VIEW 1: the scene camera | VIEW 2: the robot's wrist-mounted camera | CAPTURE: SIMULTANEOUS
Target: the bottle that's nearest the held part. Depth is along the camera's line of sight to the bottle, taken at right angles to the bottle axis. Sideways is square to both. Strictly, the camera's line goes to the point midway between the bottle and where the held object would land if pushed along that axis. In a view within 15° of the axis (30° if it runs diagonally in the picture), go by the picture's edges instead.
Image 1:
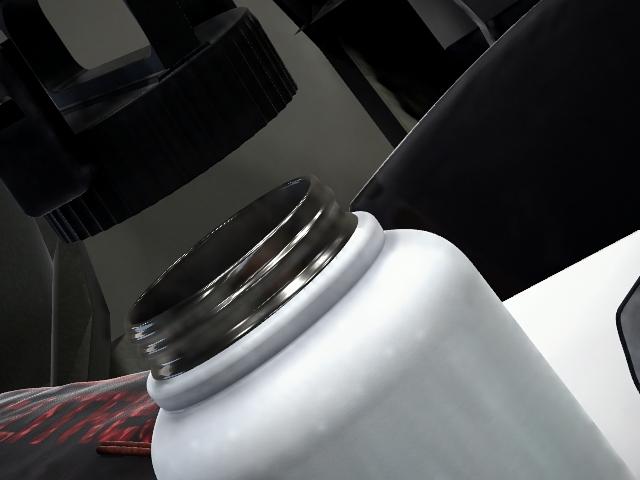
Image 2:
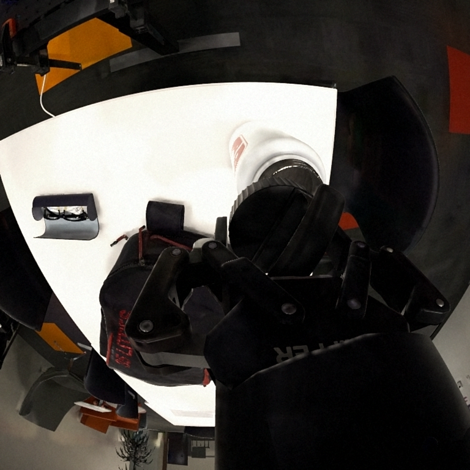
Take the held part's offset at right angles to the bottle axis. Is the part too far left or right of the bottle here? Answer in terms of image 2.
left

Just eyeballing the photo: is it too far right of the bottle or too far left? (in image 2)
It's too far left.

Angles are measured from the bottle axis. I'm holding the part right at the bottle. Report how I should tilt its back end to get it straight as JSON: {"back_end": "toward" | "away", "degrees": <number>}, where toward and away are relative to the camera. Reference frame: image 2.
{"back_end": "away", "degrees": 4.6}

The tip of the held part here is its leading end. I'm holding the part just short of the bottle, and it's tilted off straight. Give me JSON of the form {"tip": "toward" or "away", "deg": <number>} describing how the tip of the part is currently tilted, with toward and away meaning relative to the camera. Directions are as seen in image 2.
{"tip": "away", "deg": 4.6}
